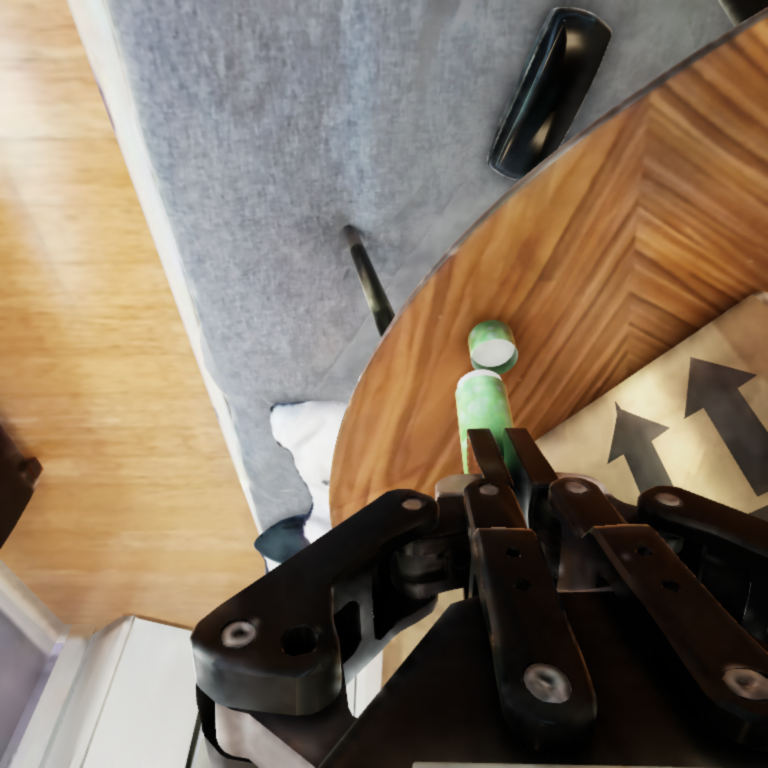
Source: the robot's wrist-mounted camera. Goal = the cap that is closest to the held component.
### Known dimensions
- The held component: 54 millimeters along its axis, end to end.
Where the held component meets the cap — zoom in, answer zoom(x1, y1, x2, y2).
zoom(360, 290, 510, 440)
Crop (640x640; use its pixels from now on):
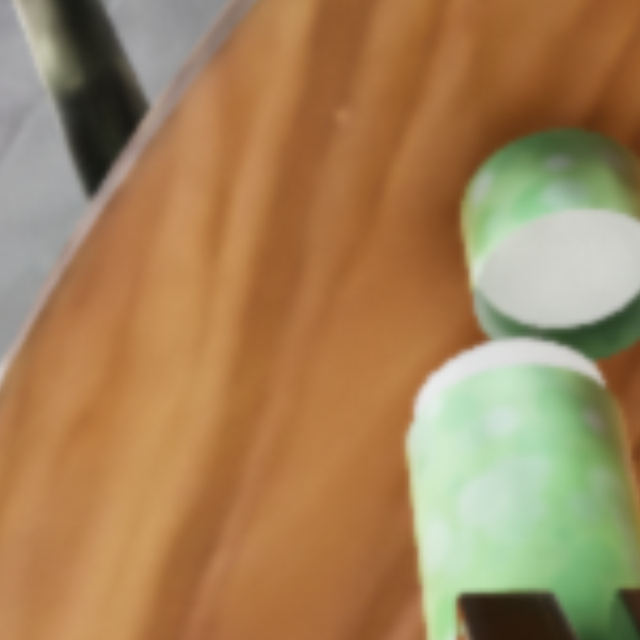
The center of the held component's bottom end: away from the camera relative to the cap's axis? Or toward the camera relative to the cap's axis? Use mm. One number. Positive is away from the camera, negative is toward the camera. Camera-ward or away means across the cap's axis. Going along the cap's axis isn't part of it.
-4.2
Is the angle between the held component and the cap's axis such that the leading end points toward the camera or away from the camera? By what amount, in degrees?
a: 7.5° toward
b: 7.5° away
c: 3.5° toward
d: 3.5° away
a
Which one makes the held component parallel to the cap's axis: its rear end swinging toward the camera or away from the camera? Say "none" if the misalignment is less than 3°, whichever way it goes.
Toward
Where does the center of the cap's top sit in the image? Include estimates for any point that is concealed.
(567, 259)
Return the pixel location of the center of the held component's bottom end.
(508, 396)
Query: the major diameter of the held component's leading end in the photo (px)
192 px
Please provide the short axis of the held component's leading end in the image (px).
125 px
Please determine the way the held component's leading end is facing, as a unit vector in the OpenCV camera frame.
[0.00, -0.74, 0.67]
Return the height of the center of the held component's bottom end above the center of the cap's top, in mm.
22.2 mm
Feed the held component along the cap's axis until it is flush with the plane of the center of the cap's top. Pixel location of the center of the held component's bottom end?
(481, 240)
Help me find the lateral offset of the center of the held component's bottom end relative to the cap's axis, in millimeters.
8.5 mm
